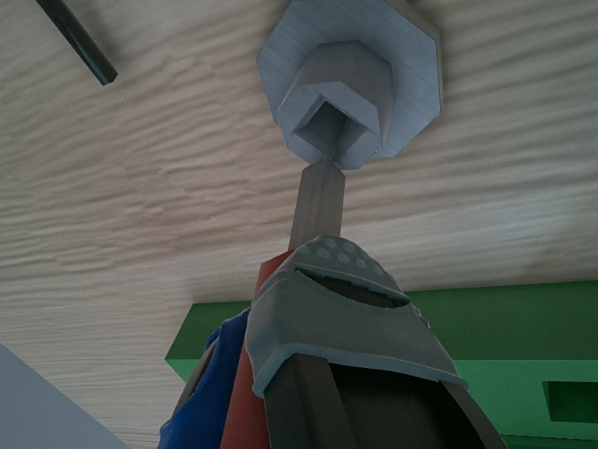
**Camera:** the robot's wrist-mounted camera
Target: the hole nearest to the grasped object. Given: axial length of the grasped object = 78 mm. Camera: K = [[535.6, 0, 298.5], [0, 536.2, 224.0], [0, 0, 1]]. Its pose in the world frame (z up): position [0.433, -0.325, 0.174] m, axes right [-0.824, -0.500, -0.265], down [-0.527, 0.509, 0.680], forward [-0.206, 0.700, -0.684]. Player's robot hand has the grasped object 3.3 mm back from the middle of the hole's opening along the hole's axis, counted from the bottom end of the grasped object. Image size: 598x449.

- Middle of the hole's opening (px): (329,129)
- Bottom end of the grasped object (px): (324,168)
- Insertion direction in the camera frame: [0.26, -0.68, 0.68]
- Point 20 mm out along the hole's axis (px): (307,184)
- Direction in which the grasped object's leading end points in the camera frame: [0.12, -0.71, 0.69]
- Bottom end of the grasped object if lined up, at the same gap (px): (325,137)
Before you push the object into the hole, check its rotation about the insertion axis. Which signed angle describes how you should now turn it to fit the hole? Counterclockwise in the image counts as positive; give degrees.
+19°
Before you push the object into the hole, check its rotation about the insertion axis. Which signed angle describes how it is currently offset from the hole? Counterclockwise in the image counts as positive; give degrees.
-19°
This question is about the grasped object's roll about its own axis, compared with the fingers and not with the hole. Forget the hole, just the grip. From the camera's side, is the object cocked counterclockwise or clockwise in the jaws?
clockwise
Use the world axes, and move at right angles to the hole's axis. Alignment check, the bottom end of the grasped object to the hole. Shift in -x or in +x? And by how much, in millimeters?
+x, 5 mm
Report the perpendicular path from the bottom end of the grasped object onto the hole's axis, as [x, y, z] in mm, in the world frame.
[4.7, -7.6, 0.0]
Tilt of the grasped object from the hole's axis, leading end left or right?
Left
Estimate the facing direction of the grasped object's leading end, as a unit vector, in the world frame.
[0.13, 0.06, -0.99]
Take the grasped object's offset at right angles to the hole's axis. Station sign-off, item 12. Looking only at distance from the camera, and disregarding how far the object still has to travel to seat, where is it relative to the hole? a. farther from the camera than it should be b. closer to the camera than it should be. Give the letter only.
a
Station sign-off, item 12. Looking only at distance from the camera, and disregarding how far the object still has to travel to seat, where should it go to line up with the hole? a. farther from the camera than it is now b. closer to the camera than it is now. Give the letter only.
b
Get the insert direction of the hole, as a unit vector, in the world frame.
[0.00, 0.00, -1.00]
